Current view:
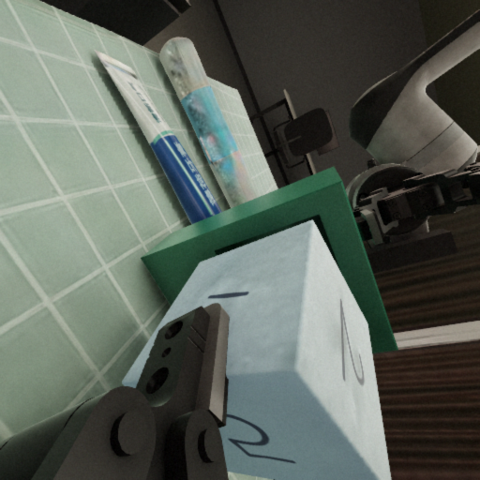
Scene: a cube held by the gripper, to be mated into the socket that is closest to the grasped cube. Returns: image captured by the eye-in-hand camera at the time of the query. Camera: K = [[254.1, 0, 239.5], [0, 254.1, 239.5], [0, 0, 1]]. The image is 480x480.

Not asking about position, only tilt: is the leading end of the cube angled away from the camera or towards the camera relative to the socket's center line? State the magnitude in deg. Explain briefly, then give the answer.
Leading end at (280, 291)
50 mm back along its center line: (262, 380)
If it were straight, that would be at (268, 368)
The difference has a component of 14.6 px away from the camera
At about 1.75 px/mm, that's 14.6 / 1.75 = 8.3 mm
Its rear end leans asin(8.3 / 50) = 10° that way, so its leading end points towards the camera
Answer: towards, 10°
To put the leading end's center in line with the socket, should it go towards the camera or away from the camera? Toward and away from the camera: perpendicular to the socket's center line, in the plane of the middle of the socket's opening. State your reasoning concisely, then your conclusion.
Leading end at (280, 291), socket at (283, 281)
Gap along the axis ≈ 23.1 mm
Pushed straight in, it lands at (284, 270)
Its miss has a component of 10.9 px towards the camera
Scale that way ≈ 1.33 px/mm
Offset = 10.9 / 1.33 = 8.2 mm
Answer: away
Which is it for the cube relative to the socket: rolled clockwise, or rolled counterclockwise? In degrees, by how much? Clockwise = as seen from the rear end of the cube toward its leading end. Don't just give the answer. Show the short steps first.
Across its leading end, its midline runs from (231, 303) to (343, 276)
Matched to the socket, that would run from (229, 300) to (345, 280)
So it's rolled about 5° counterclockwise
Answer: counterclockwise, 5°
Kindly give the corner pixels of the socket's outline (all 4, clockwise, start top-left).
(214, 250), (319, 214), (356, 313), (257, 331)
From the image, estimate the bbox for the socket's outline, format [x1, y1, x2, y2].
[214, 214, 356, 331]
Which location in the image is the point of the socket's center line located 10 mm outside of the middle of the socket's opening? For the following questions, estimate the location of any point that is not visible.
(282, 290)
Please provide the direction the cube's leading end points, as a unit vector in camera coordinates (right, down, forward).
[0.28, -0.55, 0.79]
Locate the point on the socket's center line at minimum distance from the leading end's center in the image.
(280, 303)
